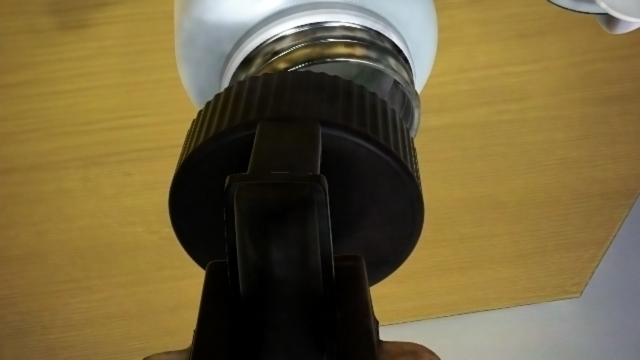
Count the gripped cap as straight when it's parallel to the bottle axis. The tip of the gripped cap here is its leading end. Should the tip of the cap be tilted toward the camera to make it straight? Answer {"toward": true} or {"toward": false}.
{"toward": true}
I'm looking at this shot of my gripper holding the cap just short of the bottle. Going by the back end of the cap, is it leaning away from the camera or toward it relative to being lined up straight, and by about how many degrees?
Toward the camera, 9°
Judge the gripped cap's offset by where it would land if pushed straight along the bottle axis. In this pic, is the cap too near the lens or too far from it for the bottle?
Too near
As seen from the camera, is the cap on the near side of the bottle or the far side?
near
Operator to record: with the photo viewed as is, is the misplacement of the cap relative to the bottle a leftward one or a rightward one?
Leftward
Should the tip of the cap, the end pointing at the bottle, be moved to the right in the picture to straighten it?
No
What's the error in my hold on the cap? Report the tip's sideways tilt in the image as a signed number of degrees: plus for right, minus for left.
9°
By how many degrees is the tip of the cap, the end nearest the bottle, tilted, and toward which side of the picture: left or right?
9° to the right
